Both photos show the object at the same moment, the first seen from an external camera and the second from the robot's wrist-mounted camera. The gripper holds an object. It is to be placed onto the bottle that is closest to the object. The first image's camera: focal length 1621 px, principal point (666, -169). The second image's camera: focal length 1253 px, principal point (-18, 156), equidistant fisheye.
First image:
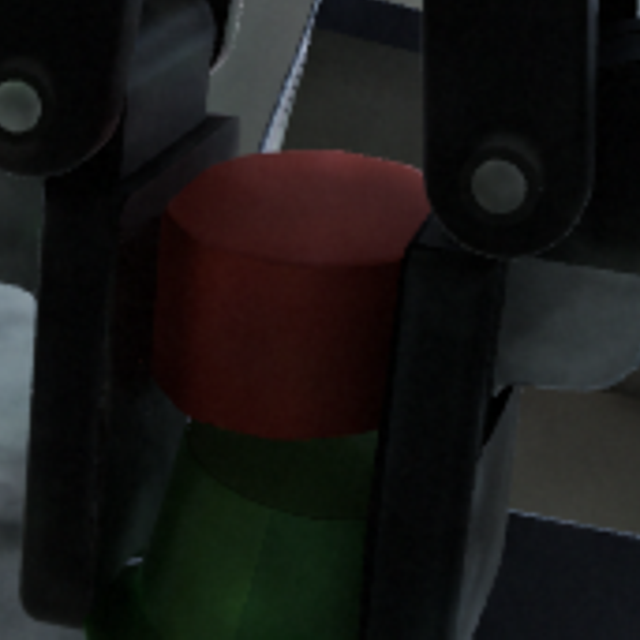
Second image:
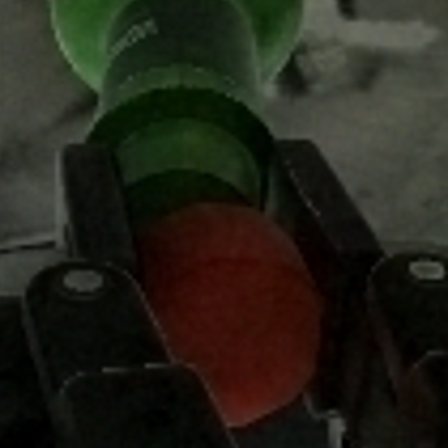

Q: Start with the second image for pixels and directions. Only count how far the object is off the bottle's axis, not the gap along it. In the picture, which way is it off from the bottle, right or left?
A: right

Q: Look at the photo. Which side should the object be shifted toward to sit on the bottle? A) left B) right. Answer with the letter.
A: A

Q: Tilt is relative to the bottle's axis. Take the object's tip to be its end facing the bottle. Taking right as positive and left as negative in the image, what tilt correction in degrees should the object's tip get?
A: 10°

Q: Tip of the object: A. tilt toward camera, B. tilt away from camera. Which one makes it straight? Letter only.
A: A

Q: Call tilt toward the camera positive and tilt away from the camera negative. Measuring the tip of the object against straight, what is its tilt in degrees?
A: -6°

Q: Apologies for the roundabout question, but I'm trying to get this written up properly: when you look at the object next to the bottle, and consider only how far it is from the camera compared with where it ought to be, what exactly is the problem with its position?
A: It's too far from the camera

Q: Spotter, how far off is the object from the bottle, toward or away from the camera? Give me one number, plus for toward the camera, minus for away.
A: -4.2 mm

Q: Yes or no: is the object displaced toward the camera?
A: No
